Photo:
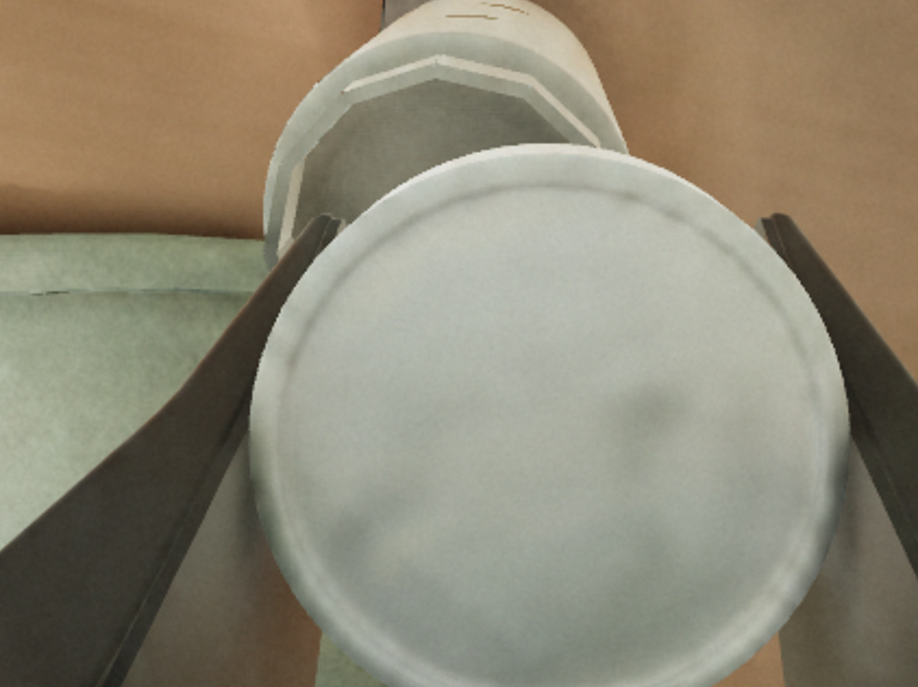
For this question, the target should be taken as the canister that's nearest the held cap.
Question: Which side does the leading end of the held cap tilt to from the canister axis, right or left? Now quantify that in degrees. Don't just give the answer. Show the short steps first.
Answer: Leading end at [545, 412]
10 mm back along its center line: [545, 448]
If it were straight, that would be at [546, 463]
The difference has a component of 2.3 px left
At about 14.23 px/mm, that's 2.3 / 14.23 = 0.2 mm
Its rear end leans asin(0.2 / 10) = 1° that way, so its leading end points right
Answer: 1 degree right

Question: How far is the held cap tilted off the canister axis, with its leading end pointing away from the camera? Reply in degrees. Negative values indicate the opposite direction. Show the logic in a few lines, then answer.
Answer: If it were straight, the held cap would be seen about 21° from end-on
It's seen about 15° from end-on
Its rear end leans 21 - 15 = 6° towards the camera, so its leading end points away from the camera
Answer: 6

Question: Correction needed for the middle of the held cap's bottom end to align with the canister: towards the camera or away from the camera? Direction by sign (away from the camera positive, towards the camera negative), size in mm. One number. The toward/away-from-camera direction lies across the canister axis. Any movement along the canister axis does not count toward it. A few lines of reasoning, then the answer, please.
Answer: Leading end at [545, 412], canister at [443, 248]
Gap along the axis ≈ 30.5 mm
Pushed straight on, it lands at [543, 303]
Its miss has a component of 43.2 px away from the camera
Scale that way ≈ 9.77 px/mm
Offset = 43.2 / 9.77 = 4.4 mm
Answer: -4.4

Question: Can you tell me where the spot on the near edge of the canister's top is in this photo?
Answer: [463, 66]

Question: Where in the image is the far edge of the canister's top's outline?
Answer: [425, 415]

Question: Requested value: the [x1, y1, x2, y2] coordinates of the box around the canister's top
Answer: [265, 67, 623, 415]

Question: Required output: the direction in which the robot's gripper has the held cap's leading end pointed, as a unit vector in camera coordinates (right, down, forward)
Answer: [0.05, -0.19, 0.98]
